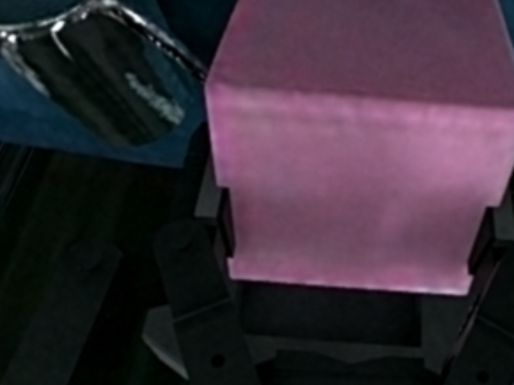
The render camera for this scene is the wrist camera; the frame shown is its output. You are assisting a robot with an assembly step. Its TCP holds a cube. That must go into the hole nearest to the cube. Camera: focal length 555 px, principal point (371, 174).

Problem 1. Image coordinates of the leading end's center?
(354, 203)
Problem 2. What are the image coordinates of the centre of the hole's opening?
(333, 254)
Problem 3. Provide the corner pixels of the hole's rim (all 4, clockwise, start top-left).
(258, 173), (421, 188), (421, 347), (227, 333)
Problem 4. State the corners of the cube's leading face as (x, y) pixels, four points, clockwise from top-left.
(265, 130), (447, 145), (467, 296), (229, 280)
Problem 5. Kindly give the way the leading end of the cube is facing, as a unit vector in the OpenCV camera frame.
[-0.10, 0.72, 0.69]
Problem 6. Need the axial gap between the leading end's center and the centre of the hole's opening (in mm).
40.4
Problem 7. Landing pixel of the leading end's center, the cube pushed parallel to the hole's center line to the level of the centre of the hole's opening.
(347, 254)
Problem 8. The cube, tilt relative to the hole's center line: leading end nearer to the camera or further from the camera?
nearer
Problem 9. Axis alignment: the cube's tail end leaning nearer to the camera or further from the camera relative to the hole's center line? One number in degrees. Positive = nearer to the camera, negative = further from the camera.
-13
